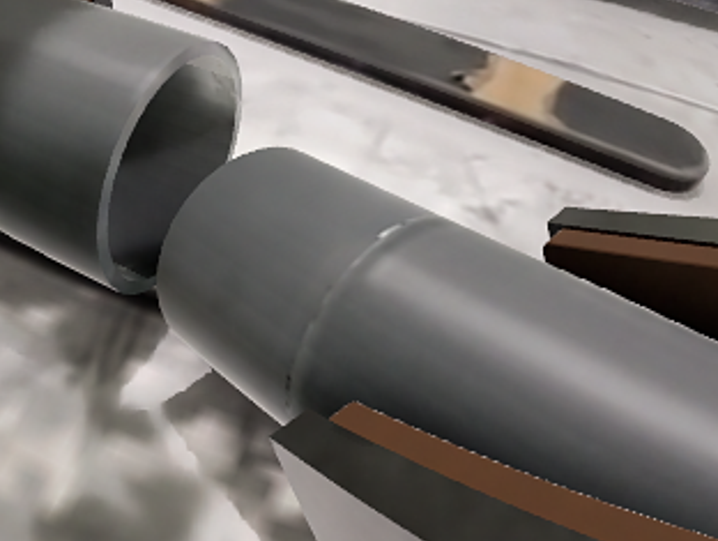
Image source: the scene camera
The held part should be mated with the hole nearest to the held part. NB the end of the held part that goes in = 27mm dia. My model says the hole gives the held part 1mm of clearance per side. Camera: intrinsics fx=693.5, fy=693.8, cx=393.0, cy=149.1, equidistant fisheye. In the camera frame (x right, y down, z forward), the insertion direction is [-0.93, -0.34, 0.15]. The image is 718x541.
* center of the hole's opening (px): (174, 169)
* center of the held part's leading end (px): (255, 254)
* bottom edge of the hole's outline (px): (130, 280)
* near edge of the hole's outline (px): (122, 142)
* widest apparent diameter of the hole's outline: 238 px
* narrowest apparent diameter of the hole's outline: 100 px
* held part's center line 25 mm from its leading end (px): (412, 360)
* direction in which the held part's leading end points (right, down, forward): [-0.73, -0.32, 0.61]
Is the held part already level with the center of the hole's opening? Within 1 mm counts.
no
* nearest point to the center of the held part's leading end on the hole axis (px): (271, 209)
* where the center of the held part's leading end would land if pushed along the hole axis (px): (160, 213)
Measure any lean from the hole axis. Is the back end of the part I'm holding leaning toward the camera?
Yes.
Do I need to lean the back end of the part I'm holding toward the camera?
No.
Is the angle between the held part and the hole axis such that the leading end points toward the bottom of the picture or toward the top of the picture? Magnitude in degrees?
8 degrees up
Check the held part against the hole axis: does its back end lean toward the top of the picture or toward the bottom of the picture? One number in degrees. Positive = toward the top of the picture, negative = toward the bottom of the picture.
-8
